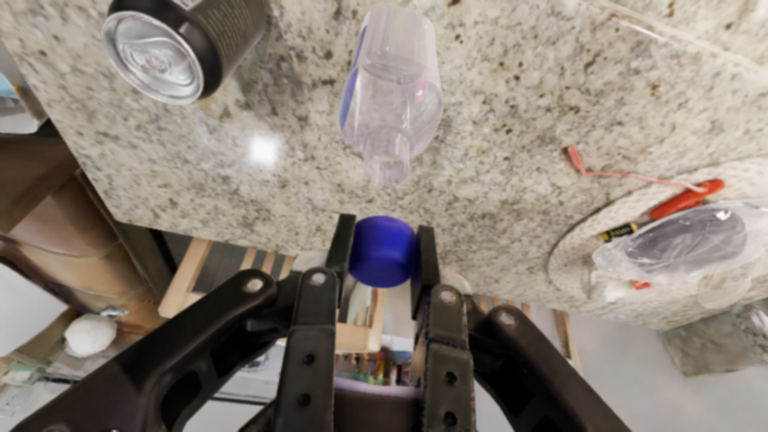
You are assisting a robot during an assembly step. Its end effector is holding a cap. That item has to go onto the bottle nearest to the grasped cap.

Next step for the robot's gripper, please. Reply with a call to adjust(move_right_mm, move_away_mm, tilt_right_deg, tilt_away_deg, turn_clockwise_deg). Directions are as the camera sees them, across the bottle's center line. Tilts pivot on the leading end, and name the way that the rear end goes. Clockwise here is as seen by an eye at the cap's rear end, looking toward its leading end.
adjust(-1.2, -3.0, 1, 1, 0)
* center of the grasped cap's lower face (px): (383, 236)
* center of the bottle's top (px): (385, 170)
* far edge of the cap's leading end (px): (381, 254)
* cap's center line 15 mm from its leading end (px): (380, 264)
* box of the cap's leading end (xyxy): [350, 215, 415, 255]
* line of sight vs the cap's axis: 53°
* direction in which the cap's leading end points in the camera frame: [0.08, -0.75, 0.65]
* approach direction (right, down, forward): [0.06, -0.76, 0.65]
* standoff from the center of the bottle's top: 43 mm
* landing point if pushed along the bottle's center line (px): (387, 174)
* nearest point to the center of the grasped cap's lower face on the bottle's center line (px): (380, 232)
